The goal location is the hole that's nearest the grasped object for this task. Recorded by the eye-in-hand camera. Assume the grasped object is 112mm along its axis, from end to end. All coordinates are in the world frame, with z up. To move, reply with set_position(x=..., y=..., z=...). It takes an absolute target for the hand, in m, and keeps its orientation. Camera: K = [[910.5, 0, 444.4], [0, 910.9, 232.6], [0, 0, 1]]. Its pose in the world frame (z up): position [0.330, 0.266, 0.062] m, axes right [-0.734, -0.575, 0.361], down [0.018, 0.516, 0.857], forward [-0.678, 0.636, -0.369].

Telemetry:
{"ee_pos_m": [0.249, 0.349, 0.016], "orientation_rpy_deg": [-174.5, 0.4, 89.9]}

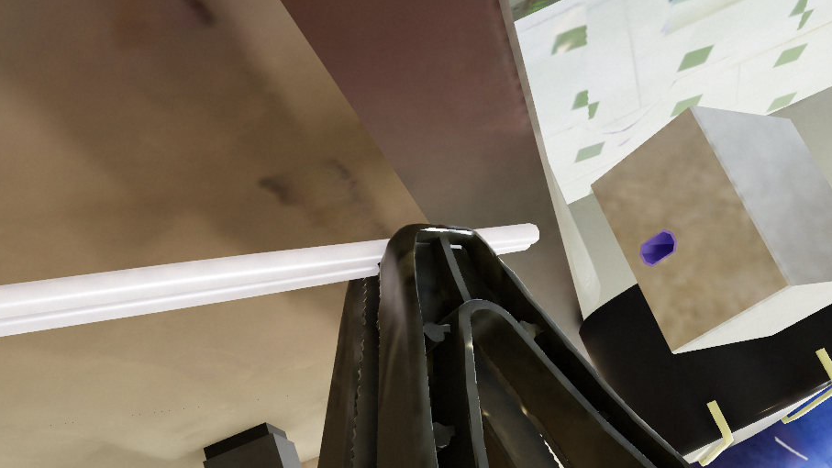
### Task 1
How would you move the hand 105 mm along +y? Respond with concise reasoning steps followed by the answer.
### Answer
Now at [0.249, 0.349, 0.016]
Move by [0.000, 0.105, 0.000]
x: 0.249 + 0.000 = 0.249
y: 0.349 + 0.105 = 0.454
z: 0.016 + 0.000 = 0.016
=> set_position(x=0.249, y=0.454, z=0.016)

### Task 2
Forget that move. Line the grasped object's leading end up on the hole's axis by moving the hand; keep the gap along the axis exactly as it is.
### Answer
set_position(x=0.249, y=0.349, z=0.019)

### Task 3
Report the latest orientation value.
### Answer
[-174.5, 0.4, 89.9]
